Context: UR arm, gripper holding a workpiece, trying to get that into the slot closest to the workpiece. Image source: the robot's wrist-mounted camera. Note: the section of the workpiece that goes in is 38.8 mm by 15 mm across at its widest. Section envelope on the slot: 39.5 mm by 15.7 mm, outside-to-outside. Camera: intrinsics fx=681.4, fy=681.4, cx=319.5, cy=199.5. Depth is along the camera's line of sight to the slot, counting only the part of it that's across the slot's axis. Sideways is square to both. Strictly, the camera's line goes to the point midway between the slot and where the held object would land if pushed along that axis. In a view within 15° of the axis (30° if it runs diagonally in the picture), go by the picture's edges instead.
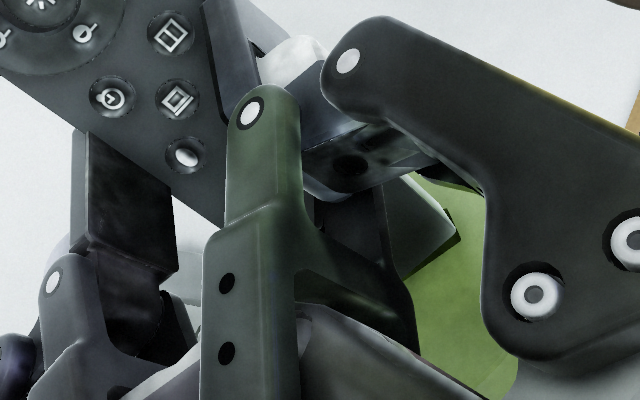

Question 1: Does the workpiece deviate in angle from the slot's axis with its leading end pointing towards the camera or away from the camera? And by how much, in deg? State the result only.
2 degrees towards

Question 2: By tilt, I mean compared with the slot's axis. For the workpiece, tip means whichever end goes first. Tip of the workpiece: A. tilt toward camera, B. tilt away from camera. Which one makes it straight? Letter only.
B

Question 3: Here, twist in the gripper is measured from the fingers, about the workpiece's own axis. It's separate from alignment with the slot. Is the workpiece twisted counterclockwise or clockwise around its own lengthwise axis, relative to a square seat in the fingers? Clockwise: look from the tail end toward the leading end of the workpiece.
Counterclockwise

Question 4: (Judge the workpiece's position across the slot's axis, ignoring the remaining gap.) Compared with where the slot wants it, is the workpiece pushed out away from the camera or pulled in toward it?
Pulled in

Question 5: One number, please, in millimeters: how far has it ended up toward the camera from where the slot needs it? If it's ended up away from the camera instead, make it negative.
+1.8 mm

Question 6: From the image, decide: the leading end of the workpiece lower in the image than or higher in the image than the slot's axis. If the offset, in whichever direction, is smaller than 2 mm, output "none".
none

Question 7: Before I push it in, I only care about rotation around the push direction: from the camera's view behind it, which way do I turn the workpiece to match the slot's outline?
Clockwise

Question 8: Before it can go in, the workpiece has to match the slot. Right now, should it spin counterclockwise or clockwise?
clockwise
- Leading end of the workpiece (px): [396, 261]
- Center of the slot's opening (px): [397, 261]
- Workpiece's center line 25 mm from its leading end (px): [338, 214]
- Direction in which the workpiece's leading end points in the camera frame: [0.67, 0.54, 0.51]
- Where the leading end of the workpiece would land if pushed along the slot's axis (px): [400, 264]
